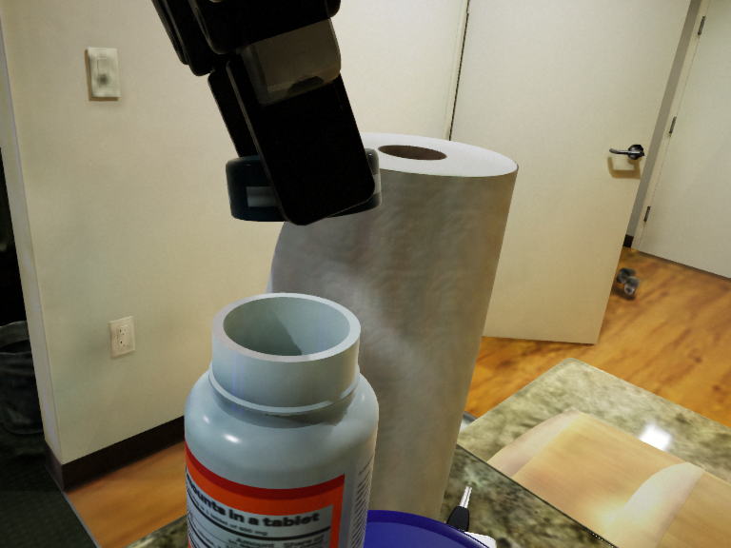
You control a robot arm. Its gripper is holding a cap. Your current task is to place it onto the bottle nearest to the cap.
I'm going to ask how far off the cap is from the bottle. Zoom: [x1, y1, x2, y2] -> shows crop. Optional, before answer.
[80, 70, 410, 400]
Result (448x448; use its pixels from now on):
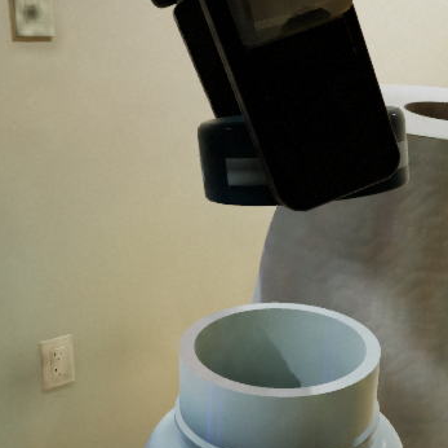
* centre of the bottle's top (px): (281, 344)
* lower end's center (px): (308, 188)
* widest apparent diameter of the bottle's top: 203 px
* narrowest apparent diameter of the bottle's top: 95 px
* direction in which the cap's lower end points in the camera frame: [0.07, 0.96, 0.26]
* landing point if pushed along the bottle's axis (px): (302, 303)
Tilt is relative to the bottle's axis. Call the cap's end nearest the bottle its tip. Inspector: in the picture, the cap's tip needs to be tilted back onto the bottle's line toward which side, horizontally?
Left
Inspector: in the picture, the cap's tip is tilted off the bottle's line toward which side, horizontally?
Right
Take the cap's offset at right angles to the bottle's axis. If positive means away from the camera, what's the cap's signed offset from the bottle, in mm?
+18.0 mm
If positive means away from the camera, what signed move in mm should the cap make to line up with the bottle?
-18.0 mm
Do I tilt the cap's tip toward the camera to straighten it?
No.
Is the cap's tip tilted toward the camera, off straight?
Yes.
